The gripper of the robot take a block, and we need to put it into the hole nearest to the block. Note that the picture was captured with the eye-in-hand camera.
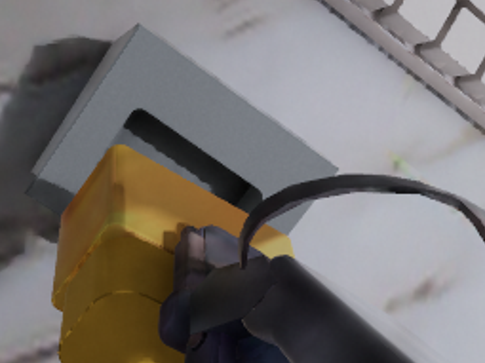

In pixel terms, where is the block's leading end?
(179, 231)
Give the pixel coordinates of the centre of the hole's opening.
(179, 183)
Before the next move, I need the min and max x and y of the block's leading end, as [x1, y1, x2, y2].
[56, 138, 296, 308]
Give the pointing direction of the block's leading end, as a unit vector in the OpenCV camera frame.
[-0.07, -0.56, 0.83]
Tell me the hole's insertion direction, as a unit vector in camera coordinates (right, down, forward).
[-0.06, -0.28, 0.96]
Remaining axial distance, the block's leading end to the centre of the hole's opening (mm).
Hard to tell when looking along the axis: about 79 to 110 mm. A look from the side would help.
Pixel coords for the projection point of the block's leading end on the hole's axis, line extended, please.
(187, 255)
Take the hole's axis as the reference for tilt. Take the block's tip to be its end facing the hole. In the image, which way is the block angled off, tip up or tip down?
Tip up
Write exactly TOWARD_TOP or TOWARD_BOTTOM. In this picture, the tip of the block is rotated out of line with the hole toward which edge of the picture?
TOWARD_TOP
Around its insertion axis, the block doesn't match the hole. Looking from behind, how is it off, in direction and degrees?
Counter-clockwise by 2°
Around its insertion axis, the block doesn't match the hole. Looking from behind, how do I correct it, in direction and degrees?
Clockwise by 2°
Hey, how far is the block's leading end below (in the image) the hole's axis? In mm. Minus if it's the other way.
-8
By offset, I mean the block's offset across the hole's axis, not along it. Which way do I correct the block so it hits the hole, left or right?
right
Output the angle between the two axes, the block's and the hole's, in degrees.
18
